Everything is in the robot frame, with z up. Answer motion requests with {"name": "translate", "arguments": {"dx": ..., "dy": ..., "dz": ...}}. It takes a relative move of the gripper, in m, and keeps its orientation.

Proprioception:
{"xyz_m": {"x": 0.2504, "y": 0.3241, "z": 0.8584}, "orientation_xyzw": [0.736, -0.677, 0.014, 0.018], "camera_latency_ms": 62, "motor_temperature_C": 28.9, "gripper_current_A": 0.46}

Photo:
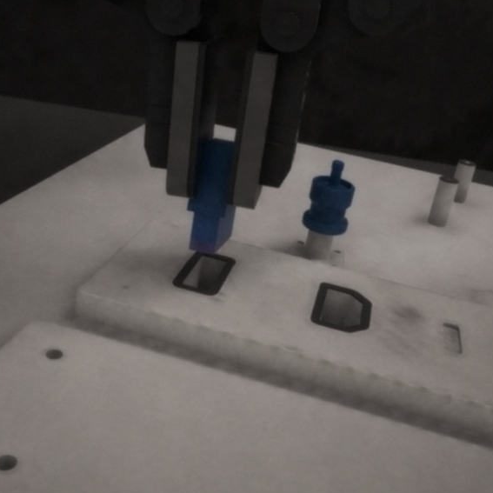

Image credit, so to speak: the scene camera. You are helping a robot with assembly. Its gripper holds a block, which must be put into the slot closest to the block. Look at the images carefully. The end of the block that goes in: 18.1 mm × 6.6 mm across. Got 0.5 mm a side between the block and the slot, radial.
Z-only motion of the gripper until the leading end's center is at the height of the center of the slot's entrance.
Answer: {"name": "translate", "arguments": {"dx": 0.0000, "dy": 0.0000, "dz": -0.0084}}
